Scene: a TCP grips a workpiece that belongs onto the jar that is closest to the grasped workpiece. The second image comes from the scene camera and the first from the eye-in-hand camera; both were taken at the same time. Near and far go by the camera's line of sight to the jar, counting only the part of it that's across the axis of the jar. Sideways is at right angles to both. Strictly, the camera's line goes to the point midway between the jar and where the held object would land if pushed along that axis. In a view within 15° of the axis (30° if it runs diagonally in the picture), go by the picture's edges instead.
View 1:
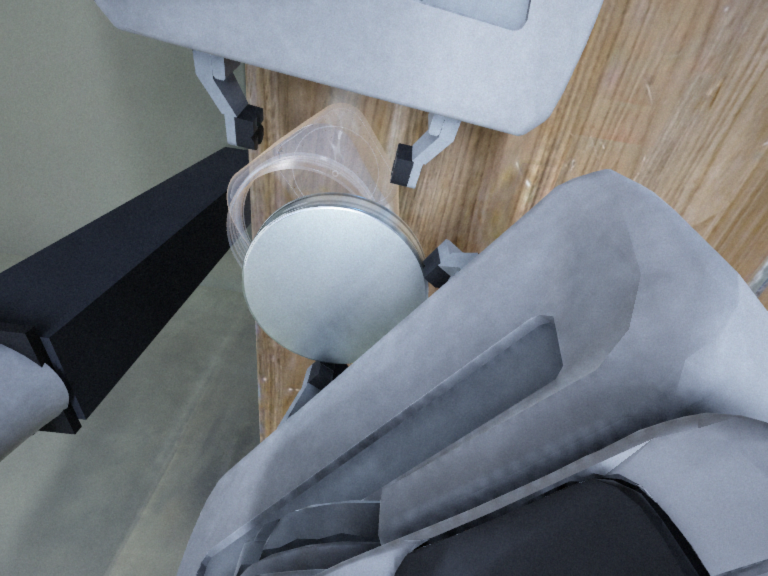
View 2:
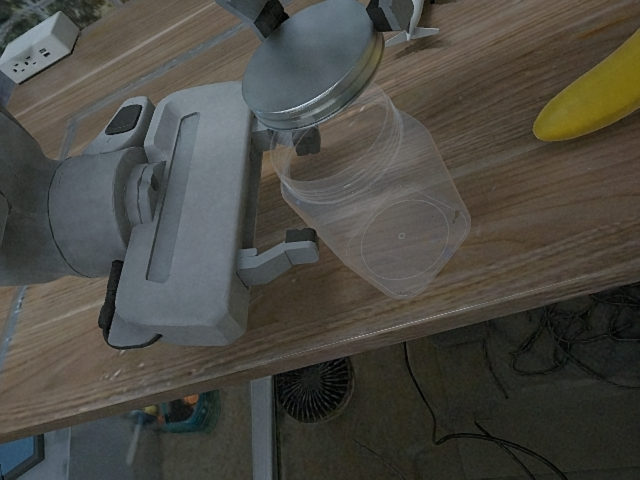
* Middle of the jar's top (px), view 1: [301, 242]
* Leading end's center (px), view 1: [339, 278]
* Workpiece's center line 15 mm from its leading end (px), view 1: [335, 295]
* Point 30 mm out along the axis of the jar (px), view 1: [287, 271]
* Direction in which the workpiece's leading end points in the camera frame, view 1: [0.02, -0.52, 0.85]
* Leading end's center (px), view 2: [316, 73]
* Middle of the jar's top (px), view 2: [326, 127]
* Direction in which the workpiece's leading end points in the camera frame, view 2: [0.48, 0.48, 0.73]
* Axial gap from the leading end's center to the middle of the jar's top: 20 mm
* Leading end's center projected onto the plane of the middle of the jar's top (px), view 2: [332, 98]
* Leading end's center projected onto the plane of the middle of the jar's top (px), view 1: [344, 258]
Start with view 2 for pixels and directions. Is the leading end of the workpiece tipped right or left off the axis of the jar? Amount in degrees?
Right, 1°
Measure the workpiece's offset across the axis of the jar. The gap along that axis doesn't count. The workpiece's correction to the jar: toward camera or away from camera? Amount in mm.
Toward camera, 19 mm.
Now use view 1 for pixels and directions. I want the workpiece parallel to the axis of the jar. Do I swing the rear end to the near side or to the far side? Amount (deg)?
Far side, 1°
